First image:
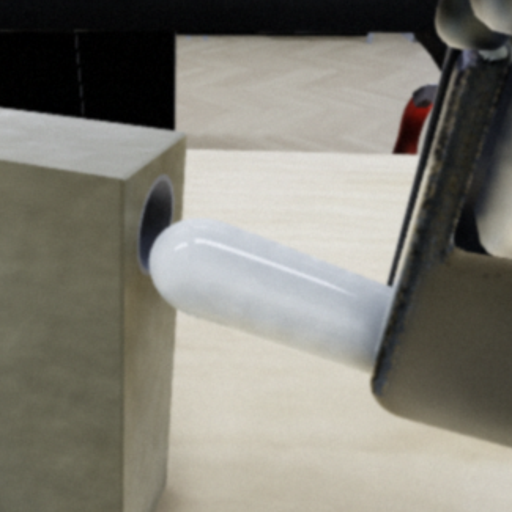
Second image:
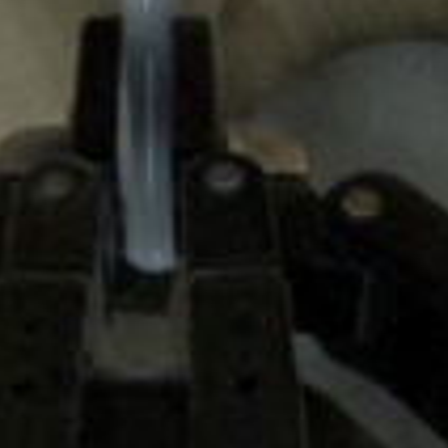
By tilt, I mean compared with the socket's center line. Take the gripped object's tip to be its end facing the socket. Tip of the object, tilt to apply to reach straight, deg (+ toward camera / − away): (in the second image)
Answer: -6°
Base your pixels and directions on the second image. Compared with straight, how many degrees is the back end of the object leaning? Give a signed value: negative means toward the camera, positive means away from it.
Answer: +6°
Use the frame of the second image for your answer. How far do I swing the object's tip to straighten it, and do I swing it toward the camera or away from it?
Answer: 6°, away from the camera
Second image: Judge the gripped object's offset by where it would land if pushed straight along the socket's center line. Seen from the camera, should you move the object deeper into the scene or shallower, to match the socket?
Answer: Deeper
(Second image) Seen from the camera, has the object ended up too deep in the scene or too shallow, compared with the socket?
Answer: Too shallow
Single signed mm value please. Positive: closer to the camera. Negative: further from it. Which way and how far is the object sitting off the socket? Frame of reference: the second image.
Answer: 3.1
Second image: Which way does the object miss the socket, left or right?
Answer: right
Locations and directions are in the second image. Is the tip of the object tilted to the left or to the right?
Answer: The tip is tilted to the left.
